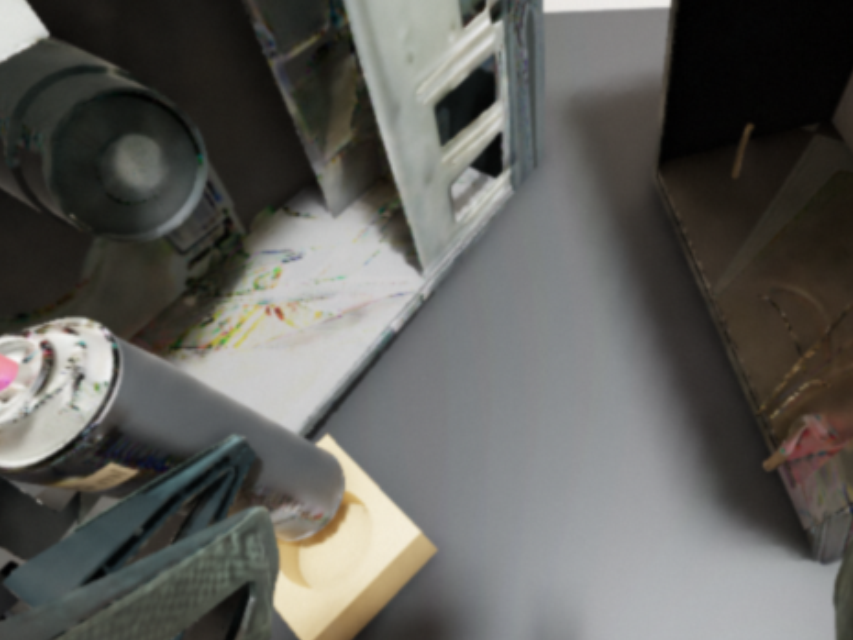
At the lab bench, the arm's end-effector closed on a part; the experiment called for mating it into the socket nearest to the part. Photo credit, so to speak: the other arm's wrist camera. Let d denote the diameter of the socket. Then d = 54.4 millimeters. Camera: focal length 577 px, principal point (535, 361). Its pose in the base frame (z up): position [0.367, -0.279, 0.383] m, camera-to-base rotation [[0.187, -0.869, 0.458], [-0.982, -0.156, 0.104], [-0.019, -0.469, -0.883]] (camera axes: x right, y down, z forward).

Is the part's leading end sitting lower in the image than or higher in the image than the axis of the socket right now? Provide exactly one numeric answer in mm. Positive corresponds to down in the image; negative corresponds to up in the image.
-23.1
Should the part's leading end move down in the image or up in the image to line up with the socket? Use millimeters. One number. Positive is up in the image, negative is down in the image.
-23.1
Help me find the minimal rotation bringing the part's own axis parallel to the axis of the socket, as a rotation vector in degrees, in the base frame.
[6, 6, 0]
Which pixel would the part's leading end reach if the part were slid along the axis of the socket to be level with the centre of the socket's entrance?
(305, 495)
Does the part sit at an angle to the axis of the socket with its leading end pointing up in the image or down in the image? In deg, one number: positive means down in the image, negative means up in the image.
-4
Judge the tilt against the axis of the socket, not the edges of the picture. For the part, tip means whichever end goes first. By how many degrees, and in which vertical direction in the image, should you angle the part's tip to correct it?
4° down
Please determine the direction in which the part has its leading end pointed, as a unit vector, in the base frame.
[0.10, -0.11, -0.99]
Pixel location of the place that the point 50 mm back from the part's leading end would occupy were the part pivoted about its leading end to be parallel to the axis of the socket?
(262, 465)
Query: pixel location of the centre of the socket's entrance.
(323, 536)
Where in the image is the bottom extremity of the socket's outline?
(314, 588)
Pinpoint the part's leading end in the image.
(301, 492)
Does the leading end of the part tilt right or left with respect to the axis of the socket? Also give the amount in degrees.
Right, 7 deg
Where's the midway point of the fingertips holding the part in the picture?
(194, 417)
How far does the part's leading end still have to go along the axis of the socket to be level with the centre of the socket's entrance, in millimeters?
Can't tell exactly at this size: probably 0 to 23 mm. A closer look would settle it.
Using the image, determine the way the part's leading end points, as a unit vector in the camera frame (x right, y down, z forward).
[0.14, 0.40, 0.91]
